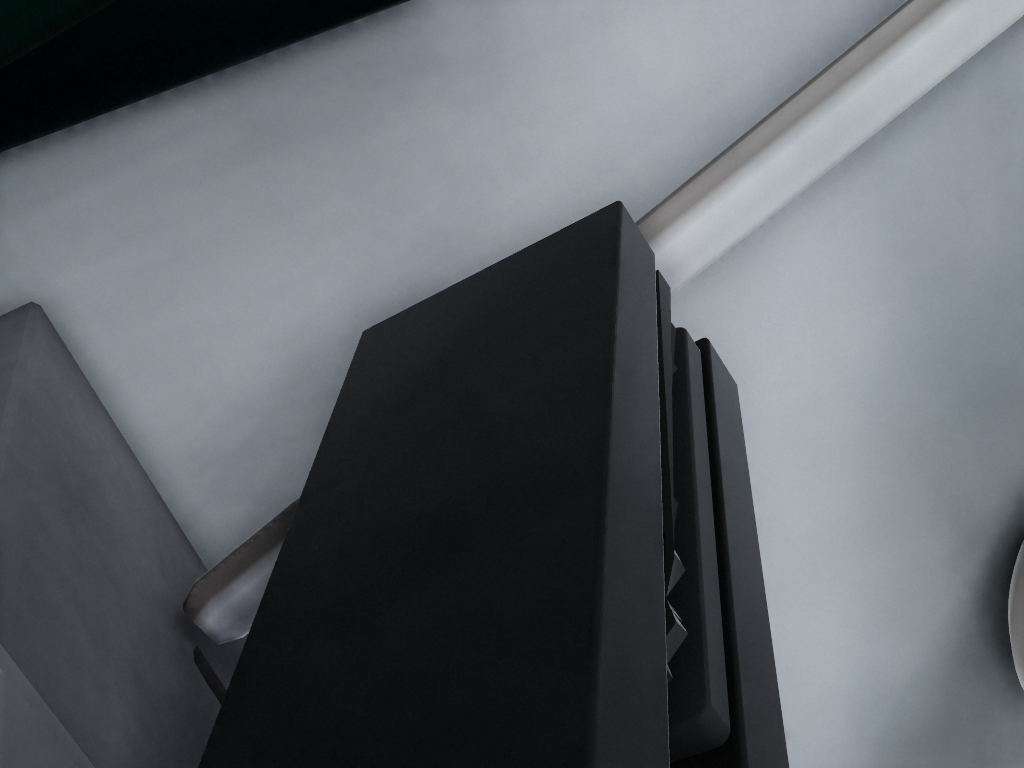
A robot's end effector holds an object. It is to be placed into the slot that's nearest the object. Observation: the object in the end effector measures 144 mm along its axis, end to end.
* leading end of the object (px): [199, 621]
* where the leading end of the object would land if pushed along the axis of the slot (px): [179, 631]
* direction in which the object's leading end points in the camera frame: [-0.78, 0.63, -0.07]

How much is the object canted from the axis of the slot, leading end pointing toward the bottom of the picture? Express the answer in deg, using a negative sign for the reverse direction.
12.7

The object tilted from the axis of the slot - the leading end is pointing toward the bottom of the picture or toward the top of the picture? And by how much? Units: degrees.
12.7° down

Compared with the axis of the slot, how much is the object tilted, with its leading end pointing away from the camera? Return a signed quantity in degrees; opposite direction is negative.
2.1

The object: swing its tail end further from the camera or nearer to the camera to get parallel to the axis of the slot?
further

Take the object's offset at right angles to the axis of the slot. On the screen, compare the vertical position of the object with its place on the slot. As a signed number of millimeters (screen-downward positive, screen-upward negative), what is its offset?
-6.2 mm

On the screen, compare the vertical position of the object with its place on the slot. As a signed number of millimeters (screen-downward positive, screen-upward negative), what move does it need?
+6.2 mm
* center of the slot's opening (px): [215, 684]
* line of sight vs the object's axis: 76.0°

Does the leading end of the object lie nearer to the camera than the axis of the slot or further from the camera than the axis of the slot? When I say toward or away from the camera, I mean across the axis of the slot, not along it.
nearer

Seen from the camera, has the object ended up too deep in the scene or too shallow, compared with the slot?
Too shallow
